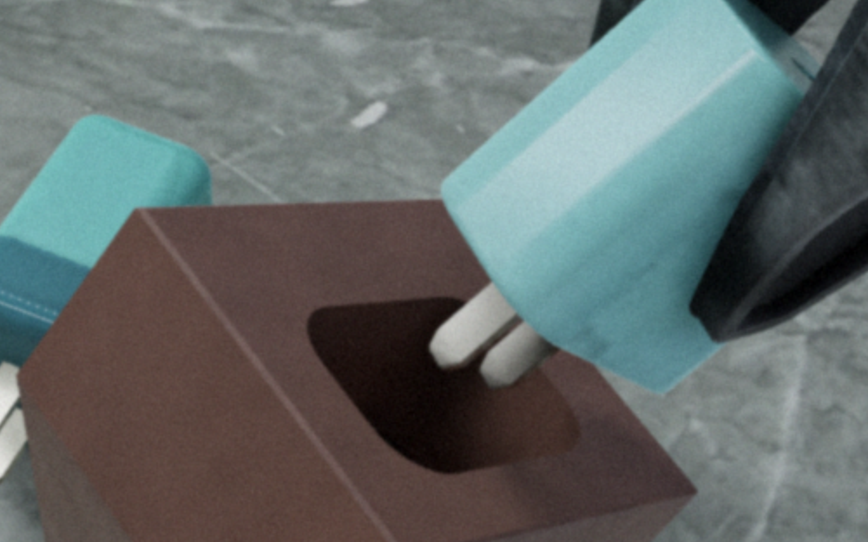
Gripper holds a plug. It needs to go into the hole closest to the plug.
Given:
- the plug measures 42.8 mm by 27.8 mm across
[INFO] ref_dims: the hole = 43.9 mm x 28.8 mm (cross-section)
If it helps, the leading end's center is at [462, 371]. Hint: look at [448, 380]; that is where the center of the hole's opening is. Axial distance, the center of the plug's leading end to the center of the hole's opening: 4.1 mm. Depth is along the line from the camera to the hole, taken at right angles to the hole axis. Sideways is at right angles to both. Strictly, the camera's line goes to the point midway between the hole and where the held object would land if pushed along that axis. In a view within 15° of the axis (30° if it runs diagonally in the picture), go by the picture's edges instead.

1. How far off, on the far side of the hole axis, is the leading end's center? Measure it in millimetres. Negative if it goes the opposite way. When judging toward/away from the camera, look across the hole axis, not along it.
-3
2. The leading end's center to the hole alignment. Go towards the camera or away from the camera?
Away
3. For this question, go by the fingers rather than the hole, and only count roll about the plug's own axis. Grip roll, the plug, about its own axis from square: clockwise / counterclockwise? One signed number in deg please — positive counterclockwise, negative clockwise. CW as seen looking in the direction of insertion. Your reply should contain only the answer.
-2
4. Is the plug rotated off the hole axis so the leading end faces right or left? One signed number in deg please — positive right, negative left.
-9
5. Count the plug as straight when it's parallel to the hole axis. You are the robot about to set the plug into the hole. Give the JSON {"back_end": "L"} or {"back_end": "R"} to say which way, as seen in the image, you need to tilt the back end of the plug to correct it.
{"back_end": "L"}
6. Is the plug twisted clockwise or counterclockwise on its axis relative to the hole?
Clockwise
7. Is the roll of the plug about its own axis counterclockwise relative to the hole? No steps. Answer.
No
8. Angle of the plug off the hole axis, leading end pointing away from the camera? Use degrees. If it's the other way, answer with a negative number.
-11
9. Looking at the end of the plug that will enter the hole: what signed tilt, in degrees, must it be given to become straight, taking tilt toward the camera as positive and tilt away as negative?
-11°
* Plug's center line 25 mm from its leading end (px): [606, 247]
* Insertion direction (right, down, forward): [-0.55, 0.68, 0.49]
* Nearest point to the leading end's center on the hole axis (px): [466, 359]
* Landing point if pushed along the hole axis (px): [444, 392]
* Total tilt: 14°
